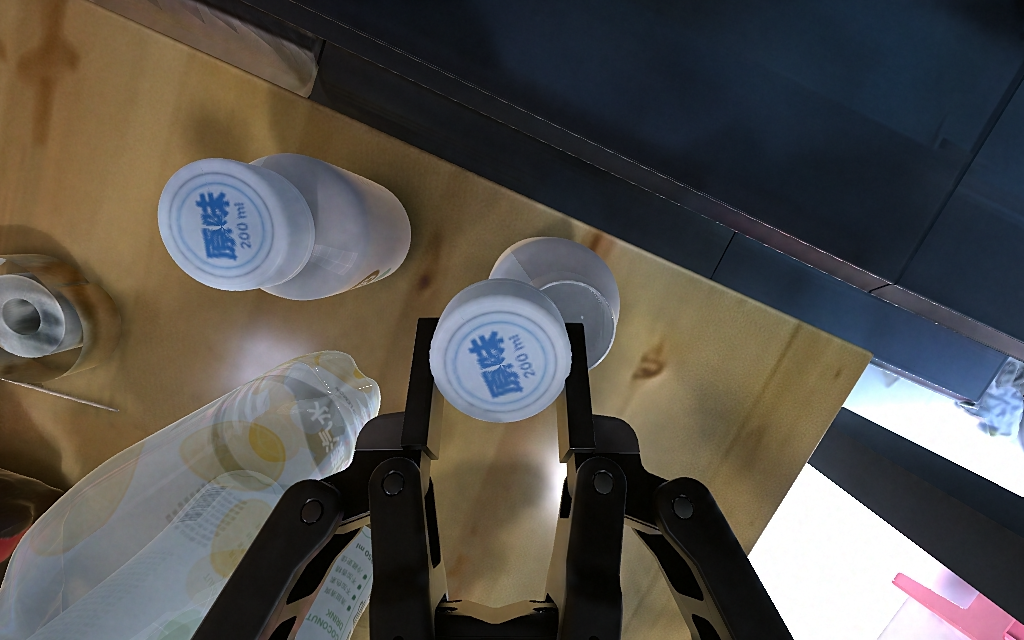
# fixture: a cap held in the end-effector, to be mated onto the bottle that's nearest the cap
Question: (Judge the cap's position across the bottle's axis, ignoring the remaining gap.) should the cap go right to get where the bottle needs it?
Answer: yes
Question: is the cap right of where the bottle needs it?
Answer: no
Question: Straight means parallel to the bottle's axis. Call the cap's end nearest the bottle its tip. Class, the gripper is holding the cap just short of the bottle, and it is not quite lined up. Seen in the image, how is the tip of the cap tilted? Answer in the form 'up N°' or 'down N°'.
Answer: up 9°
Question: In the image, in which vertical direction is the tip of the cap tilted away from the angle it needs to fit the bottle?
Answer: Up
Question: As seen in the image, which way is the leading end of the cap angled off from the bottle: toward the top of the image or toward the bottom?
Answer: top
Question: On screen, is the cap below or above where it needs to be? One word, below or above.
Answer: below
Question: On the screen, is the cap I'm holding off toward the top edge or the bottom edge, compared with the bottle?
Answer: bottom
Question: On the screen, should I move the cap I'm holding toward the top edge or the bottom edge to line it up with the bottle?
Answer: top
